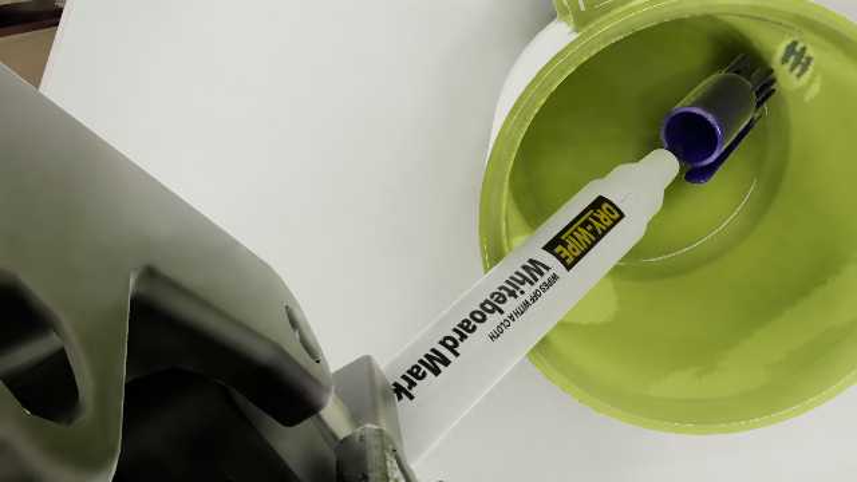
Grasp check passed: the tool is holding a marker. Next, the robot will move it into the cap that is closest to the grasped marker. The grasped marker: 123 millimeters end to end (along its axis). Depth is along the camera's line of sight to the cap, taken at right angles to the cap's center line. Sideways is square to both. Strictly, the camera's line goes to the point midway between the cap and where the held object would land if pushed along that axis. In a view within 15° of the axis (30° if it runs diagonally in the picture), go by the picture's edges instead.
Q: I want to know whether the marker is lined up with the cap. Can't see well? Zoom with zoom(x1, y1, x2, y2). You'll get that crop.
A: zoom(600, 40, 840, 280)
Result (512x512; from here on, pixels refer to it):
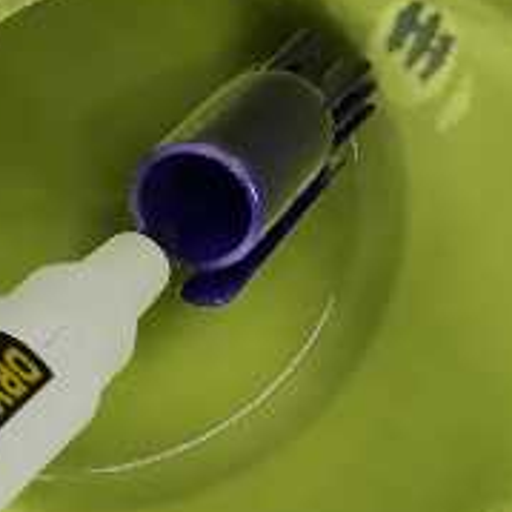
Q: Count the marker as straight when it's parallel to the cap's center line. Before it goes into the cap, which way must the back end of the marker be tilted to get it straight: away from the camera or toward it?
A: The back end must be tilted 5° toward the camera.
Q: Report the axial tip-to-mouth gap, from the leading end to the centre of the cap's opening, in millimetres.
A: 18.0
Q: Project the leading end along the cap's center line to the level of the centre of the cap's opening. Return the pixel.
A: x=239, y=162
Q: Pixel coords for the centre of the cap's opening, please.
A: x=193, y=207
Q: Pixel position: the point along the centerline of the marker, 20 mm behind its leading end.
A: x=73, y=324
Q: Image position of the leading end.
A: x=172, y=231
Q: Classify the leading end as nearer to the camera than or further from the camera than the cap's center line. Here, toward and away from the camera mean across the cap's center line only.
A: Nearer
